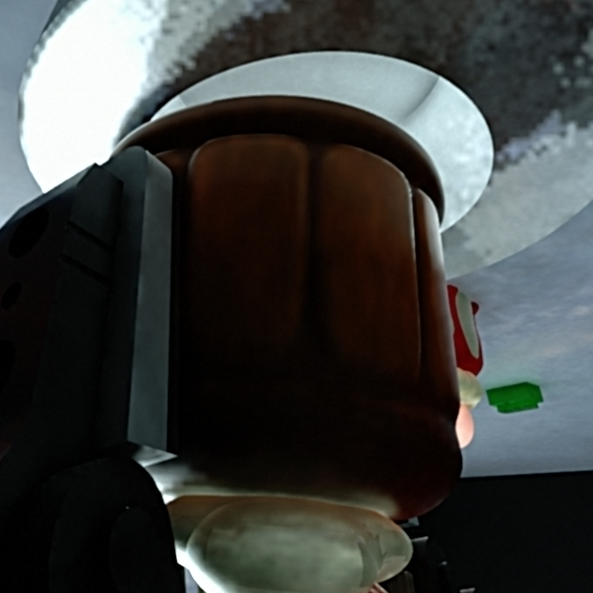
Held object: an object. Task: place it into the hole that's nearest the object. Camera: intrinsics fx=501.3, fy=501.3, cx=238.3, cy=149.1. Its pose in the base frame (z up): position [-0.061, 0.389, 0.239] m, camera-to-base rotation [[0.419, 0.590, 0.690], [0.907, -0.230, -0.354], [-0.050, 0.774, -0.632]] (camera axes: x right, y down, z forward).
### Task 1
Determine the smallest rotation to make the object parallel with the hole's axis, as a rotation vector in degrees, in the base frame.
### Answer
[-2, -1, 0]
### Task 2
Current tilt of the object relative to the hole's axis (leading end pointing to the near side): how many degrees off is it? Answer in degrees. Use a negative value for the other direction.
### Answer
1.7
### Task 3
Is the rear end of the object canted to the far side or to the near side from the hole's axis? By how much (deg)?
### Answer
far side, 1.7°
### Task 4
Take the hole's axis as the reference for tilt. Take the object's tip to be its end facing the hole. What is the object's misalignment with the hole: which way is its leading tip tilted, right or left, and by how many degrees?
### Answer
Right, 1.5 degrees
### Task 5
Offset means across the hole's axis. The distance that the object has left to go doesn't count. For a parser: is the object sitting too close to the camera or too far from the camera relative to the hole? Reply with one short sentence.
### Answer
It is too far from the camera.
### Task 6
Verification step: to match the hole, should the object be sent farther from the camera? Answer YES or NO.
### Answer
NO
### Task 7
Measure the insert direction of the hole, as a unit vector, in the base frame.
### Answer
[0.00, 0.00, -1.00]
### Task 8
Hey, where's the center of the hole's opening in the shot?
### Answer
(308, 188)
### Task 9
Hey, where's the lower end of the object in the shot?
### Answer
(270, 204)
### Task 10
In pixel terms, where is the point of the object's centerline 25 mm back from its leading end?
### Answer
(265, 336)
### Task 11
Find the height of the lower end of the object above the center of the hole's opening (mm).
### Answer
2 mm
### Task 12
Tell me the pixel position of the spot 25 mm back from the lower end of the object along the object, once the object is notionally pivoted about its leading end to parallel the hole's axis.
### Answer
(269, 335)
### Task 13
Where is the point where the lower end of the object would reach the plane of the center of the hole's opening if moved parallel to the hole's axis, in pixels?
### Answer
(270, 195)
